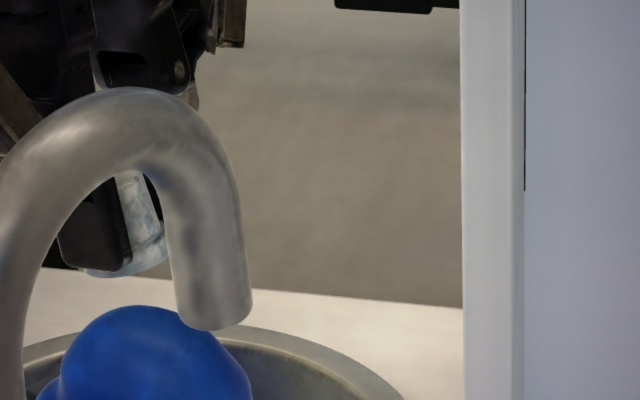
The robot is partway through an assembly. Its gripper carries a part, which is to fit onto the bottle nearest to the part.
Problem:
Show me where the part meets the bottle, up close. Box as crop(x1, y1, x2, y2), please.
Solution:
crop(40, 220, 220, 400)
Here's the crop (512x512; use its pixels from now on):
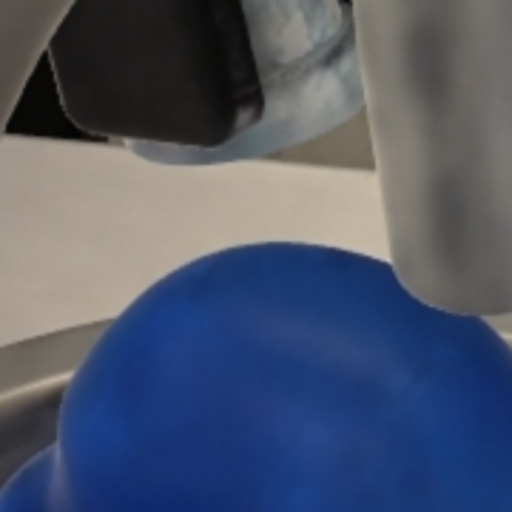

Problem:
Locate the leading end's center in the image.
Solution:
(251, 112)

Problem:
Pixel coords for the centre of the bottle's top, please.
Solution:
(280, 274)

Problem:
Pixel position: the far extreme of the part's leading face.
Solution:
(251, 65)

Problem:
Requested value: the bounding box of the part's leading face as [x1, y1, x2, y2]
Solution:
[125, 58, 377, 167]

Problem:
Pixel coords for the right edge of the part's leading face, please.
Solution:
(378, 81)

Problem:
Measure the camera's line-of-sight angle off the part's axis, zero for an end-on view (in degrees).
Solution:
69

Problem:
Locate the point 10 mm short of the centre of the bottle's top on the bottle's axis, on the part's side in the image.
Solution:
(273, 187)

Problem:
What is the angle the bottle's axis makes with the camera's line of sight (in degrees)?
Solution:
59

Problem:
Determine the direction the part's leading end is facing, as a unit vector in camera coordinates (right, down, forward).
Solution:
[0.21, 0.91, 0.35]

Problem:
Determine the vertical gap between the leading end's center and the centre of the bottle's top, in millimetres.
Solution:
17.3

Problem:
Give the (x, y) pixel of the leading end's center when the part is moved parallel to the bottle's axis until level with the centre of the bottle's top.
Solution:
(264, 262)

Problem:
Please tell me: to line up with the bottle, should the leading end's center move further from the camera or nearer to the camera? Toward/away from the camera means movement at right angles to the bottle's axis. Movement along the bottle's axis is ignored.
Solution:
Nearer

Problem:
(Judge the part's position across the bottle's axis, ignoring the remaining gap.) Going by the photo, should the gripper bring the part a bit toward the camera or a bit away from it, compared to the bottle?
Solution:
A bit toward the camera, 2.5 mm.

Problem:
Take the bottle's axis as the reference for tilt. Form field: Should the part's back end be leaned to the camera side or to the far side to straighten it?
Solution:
The back end should be leaned 9° to the camera side.

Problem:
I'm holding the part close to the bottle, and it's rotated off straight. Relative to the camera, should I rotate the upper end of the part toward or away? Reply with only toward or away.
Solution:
toward

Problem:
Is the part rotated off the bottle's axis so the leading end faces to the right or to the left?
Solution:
Right

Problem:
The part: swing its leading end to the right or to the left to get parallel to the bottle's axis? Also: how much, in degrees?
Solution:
9 deg left

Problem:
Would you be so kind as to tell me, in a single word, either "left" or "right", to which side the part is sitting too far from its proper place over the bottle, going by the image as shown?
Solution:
left
